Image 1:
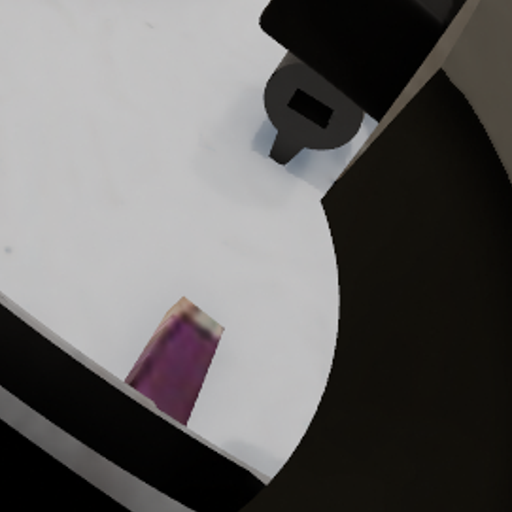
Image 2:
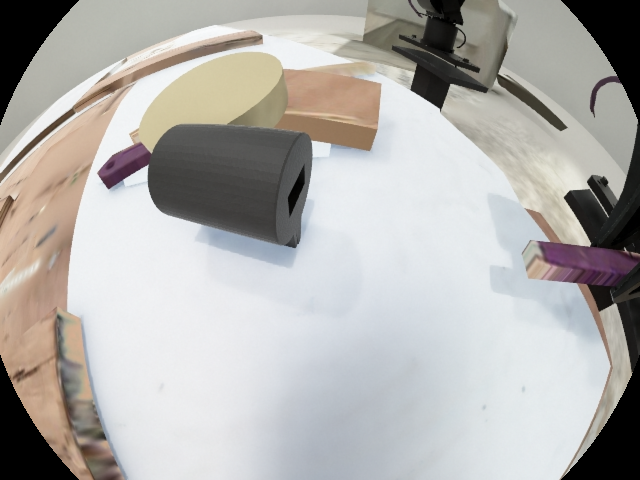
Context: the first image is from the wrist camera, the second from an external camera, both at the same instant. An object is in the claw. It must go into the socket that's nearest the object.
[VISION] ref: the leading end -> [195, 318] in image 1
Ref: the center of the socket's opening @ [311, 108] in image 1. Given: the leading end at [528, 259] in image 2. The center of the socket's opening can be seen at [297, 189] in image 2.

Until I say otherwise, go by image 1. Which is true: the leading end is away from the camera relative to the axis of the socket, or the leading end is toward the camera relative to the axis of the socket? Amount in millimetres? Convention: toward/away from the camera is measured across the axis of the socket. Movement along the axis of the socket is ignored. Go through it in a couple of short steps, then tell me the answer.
Image 1: leading end at [195, 318], socket at [311, 108]
Image 2: leading end at [528, 259], socket at [297, 189]
Let g be the gap along the axis, d the offset away from image 1's camera, and s the offset to the right in image 1
s ≈ -0.2 mm
In image 1 it looks 62.1 mm out along the axis: 0.6 g + 0.8 d = 62.1
In image 2 it looks 96.5 mm out along the axis: 0.97 g + 0.19 d + 0.15 s = 96.5
Solving: g = 98.8 mm, d = 3.5 mm
Answer: 3.5 mm away
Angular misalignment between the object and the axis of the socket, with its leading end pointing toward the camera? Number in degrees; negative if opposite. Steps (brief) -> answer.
If it were straight, the object would be seen about 61° from end-on
It's seen about 49° from end-on
Its back end leans 61 - 49 = 12° toward the camera, so its leading end points away from the camera
Answer: -12
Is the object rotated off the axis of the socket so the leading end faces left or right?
Left
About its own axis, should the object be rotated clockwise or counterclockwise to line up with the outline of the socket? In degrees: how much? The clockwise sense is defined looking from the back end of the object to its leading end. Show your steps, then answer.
Across its leading end, its midline runs from [174, 303] to [216, 333]
Matched to the socket, that would run from [173, 305] to [218, 331]
So it's rolled about 8° clockwise
Answer: 8° counterclockwise
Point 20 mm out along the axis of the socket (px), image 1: [295, 139]
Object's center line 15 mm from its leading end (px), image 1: [175, 359]
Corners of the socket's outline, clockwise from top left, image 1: [297, 87], [337, 112], [324, 129], [286, 105]
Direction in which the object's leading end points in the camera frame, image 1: [0.32, -0.46, 0.83]
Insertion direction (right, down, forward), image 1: [0.42, -0.59, 0.69]
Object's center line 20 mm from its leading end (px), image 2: [558, 262]
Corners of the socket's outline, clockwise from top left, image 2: [304, 163], [304, 183], [289, 218], [287, 197]
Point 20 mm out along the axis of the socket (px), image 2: [355, 202]
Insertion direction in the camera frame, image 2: [-0.97, -0.24, 0.10]
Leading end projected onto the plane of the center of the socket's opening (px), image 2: [297, 196]
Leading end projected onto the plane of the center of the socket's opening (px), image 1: [308, 114]
